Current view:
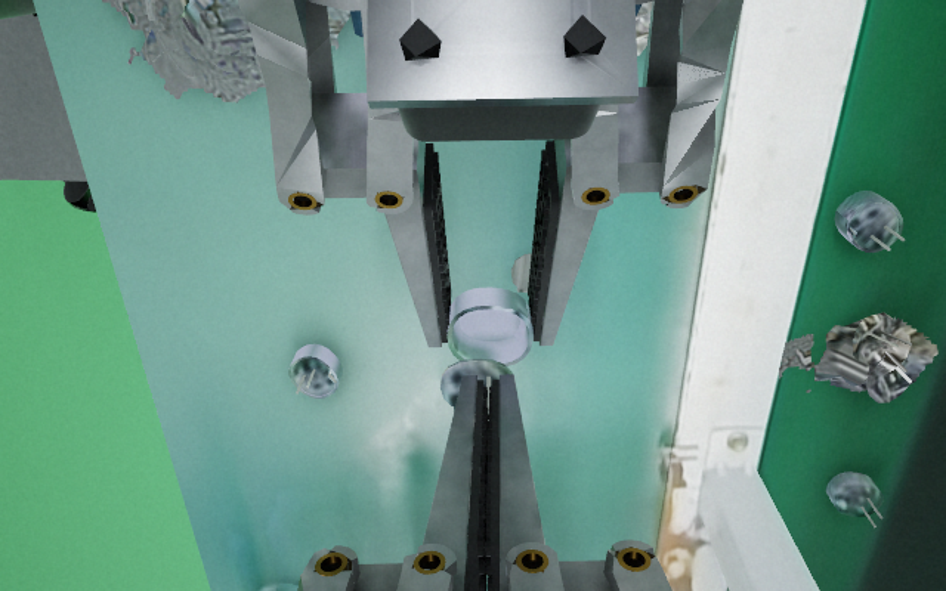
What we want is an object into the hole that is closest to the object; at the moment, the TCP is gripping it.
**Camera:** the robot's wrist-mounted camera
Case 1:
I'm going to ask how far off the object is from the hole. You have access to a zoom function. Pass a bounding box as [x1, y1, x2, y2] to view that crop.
[390, 280, 580, 470]
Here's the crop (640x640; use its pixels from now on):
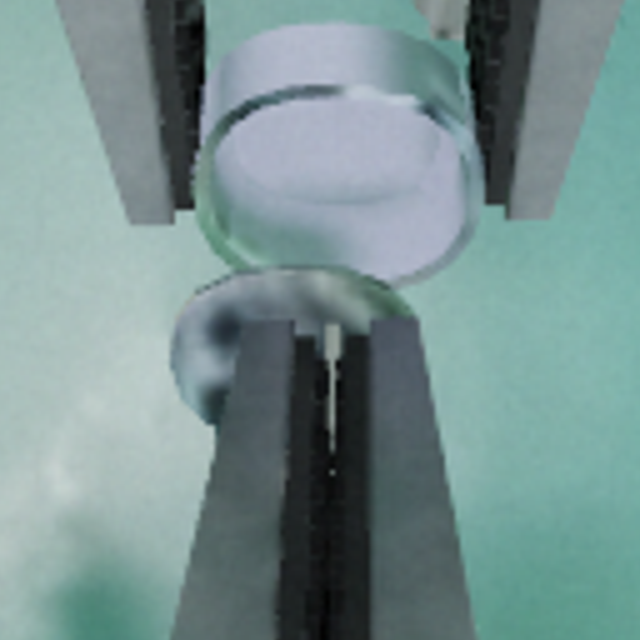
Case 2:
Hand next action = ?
Move the object 4.1 mm right and 15.8 mm to the near side. Then guide it straight in.
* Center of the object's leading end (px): (296, 351)
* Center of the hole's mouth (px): (339, 190)
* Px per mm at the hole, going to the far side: 9.2
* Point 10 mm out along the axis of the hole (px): (340, 250)
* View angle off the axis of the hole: 32°
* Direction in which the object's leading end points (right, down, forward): [0.03, -0.47, 0.88]
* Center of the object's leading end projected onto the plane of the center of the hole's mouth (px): (296, 331)
